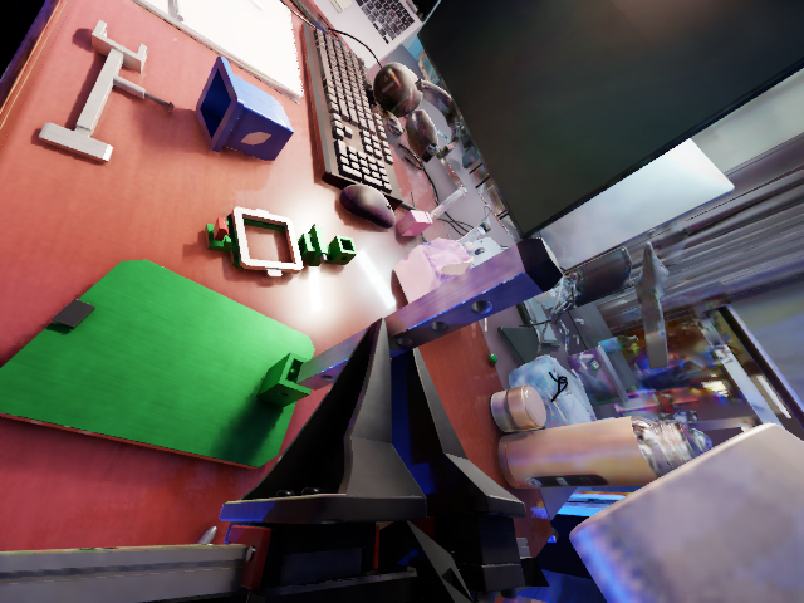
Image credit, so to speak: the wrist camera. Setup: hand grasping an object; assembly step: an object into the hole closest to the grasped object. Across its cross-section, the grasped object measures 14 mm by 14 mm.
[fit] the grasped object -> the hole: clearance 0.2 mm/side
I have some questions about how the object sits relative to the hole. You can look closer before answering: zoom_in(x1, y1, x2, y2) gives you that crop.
zoom_in(250, 330, 380, 460)
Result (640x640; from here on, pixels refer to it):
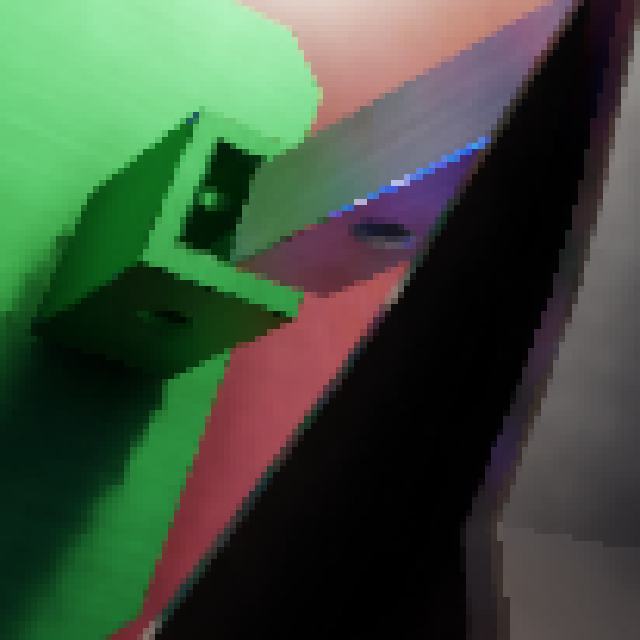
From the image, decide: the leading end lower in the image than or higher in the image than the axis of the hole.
lower
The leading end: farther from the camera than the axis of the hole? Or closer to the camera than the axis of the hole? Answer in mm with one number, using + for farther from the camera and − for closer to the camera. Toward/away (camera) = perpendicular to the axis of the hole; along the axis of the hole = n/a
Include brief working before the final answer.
Leading end at (281, 236), hole at (248, 212)
Gap along the axis ≈ 18.3 mm
Pushed straight in, it lands at (223, 269)
Its miss has a component of 50.2 px closer to the camera
Scale that way ≈ 6.93 px/mm
Offset = 50.2 / 6.93 = 7.2 mm
Final answer: -7.2
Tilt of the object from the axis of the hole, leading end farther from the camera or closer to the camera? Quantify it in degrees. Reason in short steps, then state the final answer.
Leading end at (281, 236)
30 mm back along its center line: (410, 172)
If it were straight, that would be at (394, 172)
The difference has a component of 14.5 px farther from the camera
At about 7.44 px/mm, that's 14.5 / 7.44 = 1.9 mm
Its back end leans asin(1.9 / 30) = 4° that way, so its leading end points closer to the camera
Final answer: 4° closer
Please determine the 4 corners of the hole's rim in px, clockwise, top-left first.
(217, 142), (313, 183), (279, 282), (177, 243)
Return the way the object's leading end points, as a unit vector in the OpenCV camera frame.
[-0.71, 0.41, 0.57]
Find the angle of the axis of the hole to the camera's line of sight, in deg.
27
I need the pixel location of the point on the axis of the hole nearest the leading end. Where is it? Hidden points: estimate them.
(306, 176)
